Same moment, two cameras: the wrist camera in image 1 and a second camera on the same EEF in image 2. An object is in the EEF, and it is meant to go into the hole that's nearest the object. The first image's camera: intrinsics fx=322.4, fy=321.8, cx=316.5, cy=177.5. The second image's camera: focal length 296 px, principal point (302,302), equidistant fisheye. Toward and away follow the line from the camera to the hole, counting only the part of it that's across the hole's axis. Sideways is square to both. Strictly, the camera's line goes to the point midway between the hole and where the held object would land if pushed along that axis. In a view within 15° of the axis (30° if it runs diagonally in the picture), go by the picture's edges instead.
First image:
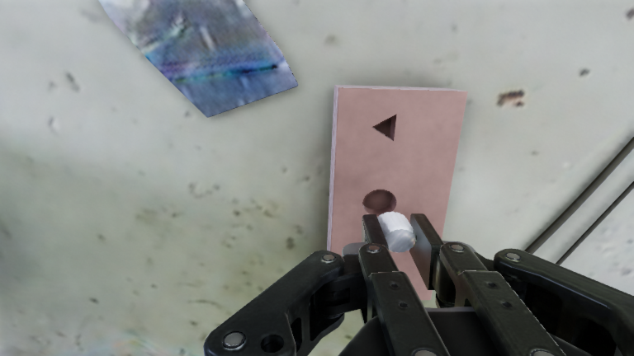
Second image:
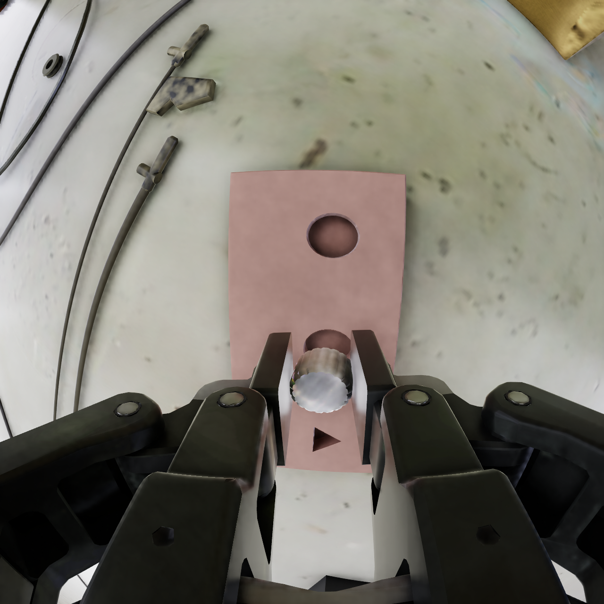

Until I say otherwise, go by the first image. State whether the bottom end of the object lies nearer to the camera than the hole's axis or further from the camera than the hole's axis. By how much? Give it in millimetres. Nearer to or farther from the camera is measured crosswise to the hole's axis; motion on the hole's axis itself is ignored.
further, 1.9 mm
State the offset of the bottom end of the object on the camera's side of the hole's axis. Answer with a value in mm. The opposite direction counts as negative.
-1.9
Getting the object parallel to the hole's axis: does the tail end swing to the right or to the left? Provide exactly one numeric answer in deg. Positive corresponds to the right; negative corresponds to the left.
-1
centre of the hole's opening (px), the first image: (379,203)
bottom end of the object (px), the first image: (390,225)
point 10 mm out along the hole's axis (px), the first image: (383,210)
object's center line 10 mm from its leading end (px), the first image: (396,234)
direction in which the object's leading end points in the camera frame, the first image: [-0.05, -0.33, 0.94]
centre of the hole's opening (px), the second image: (328,349)
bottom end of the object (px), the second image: (324,370)
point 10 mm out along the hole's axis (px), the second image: (327,358)
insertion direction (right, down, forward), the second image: [0.11, -0.18, 0.98]
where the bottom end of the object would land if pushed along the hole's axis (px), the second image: (326,345)
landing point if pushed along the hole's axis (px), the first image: (380,205)
